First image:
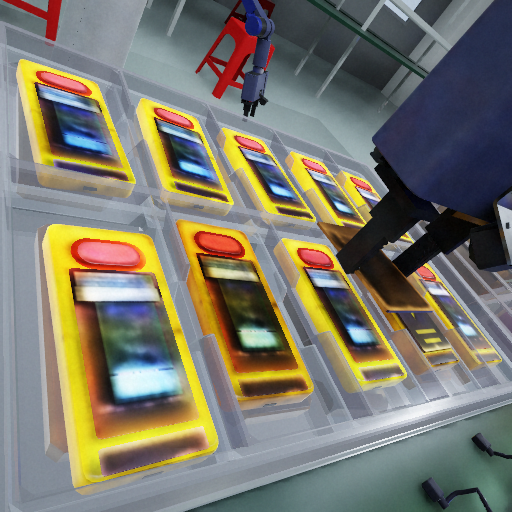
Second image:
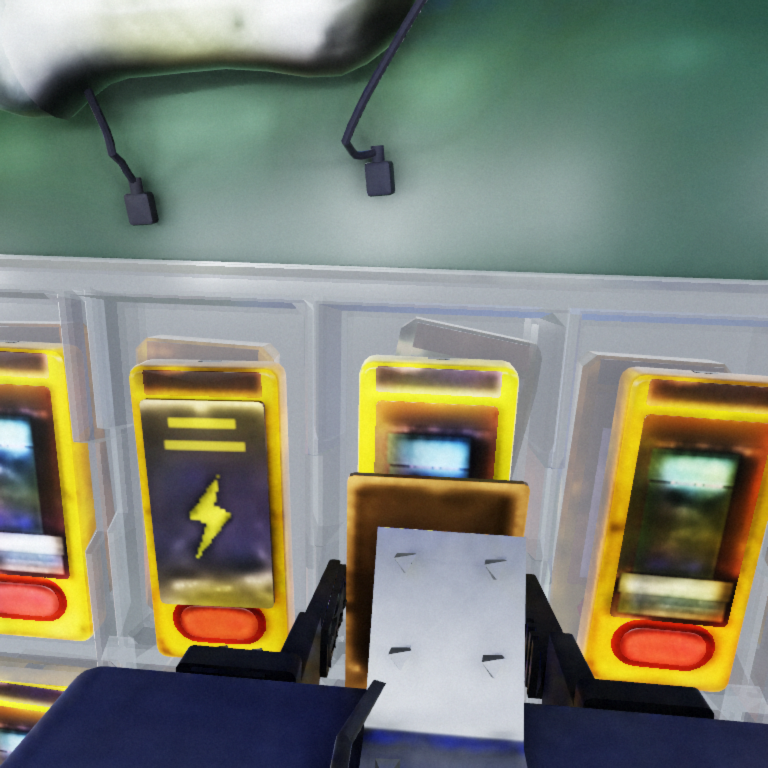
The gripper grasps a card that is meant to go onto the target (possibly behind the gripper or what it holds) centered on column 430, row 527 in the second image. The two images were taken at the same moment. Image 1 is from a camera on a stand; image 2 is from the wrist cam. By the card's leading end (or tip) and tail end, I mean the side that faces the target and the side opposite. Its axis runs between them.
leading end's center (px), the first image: (372, 266)
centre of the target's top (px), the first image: (341, 302)
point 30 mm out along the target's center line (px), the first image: (368, 277)
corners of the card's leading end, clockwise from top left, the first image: (315, 223), (362, 231), (433, 312), (385, 312)
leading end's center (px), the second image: (430, 594)
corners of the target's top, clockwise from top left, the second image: (359, 361), (520, 368), (493, 673), (353, 662)
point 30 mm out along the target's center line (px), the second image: (430, 569)
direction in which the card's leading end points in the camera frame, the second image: [0.05, -0.34, 0.94]
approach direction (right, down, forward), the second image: [0.08, -0.24, 0.97]
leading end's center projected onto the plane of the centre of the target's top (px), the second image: (429, 537)
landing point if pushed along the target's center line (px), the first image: (339, 297)

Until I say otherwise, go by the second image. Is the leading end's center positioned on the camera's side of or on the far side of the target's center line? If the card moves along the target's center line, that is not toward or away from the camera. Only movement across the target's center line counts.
far side

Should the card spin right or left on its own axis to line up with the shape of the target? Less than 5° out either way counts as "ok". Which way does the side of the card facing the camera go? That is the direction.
ok

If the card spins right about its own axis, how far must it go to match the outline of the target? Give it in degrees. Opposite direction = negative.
-1

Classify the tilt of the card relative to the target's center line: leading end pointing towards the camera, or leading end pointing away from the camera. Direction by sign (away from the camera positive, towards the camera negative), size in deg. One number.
-6
